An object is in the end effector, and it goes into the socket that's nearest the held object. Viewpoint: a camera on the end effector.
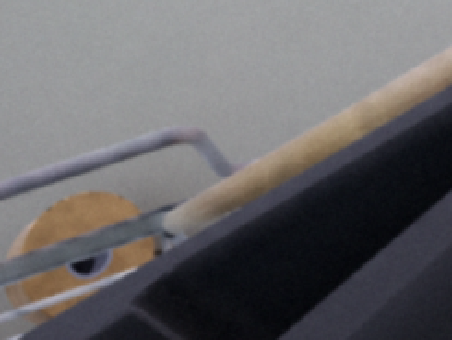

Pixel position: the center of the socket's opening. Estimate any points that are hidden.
(88, 255)
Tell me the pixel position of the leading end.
(175, 222)
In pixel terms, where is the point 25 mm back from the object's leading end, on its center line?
(212, 203)
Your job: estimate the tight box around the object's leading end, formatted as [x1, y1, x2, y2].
[162, 209, 187, 235]
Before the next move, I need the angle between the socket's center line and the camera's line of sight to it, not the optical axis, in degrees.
9.0
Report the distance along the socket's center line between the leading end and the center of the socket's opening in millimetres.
Unclear when looking along the axis: roughly 95 to 134 mm. A side view would help.
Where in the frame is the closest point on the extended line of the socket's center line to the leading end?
(169, 214)
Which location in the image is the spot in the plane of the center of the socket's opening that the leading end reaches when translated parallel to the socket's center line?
(92, 261)
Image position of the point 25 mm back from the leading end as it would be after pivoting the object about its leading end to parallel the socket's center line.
(203, 208)
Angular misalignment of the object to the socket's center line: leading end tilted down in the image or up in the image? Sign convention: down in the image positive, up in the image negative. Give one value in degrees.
2.6
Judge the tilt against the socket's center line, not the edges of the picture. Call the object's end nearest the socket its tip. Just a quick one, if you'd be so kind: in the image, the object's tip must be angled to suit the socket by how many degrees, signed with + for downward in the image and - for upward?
-2.6°
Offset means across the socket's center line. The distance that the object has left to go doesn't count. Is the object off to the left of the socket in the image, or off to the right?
It's off to the right.
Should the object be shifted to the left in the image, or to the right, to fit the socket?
It should be shifted to the left.
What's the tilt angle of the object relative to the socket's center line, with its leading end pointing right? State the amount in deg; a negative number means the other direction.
-3.5
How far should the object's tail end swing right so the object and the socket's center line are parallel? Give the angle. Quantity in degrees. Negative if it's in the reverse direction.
-3.5
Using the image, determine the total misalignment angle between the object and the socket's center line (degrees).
4.4
